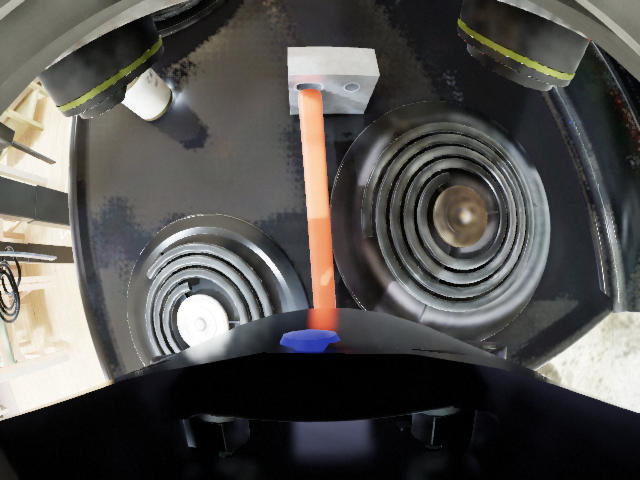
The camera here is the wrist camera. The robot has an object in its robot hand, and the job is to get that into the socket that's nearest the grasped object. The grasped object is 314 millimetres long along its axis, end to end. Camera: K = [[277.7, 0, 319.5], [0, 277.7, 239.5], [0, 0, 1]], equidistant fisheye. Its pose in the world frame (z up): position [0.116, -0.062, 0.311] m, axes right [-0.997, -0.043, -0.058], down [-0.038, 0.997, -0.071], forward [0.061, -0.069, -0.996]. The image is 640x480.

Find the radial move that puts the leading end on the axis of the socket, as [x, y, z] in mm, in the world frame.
[0.1, 0.0, 2.0]
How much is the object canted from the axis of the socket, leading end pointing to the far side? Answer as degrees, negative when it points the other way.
1
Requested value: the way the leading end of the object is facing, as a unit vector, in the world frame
[0.12, -0.99, -0.02]
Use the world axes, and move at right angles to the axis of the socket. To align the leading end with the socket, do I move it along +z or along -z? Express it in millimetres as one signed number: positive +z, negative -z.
2.0
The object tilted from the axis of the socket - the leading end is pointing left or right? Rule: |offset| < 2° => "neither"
neither
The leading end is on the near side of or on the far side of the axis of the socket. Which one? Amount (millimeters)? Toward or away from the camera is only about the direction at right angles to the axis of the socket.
Far side, 2.0 mm
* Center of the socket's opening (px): [308, 87]
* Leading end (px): [309, 90]
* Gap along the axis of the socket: 1.5 mm
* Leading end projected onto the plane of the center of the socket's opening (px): [309, 88]
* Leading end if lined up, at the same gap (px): [309, 88]
